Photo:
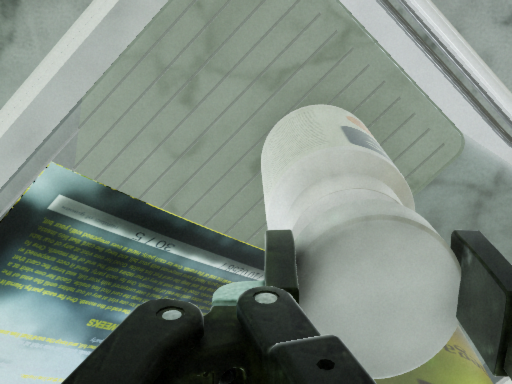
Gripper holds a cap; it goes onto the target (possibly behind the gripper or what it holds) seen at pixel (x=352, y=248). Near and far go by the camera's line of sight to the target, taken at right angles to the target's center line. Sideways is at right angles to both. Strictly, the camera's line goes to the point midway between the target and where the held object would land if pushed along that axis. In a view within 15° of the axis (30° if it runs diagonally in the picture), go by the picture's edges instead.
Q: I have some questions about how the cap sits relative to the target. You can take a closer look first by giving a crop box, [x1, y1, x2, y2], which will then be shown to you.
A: [262, 130, 512, 380]
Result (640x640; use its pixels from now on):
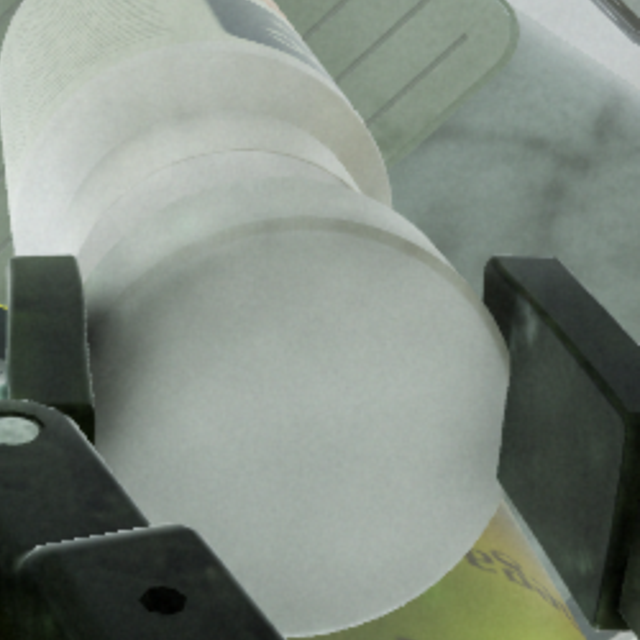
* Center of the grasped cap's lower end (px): (265, 378)
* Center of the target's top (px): (232, 304)
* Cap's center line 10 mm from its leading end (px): (281, 416)
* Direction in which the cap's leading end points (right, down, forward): [0.00, -0.26, 0.97]
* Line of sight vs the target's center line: 28.2°
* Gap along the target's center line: 18.8 mm
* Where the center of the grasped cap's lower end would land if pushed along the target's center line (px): (235, 303)
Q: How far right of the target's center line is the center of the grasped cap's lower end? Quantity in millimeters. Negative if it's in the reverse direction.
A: 0.4
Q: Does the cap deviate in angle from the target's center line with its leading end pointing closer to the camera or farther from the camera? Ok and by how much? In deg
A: 6.0° farther
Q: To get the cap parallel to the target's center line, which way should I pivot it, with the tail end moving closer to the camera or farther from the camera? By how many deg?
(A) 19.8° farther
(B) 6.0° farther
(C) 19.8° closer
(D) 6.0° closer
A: B
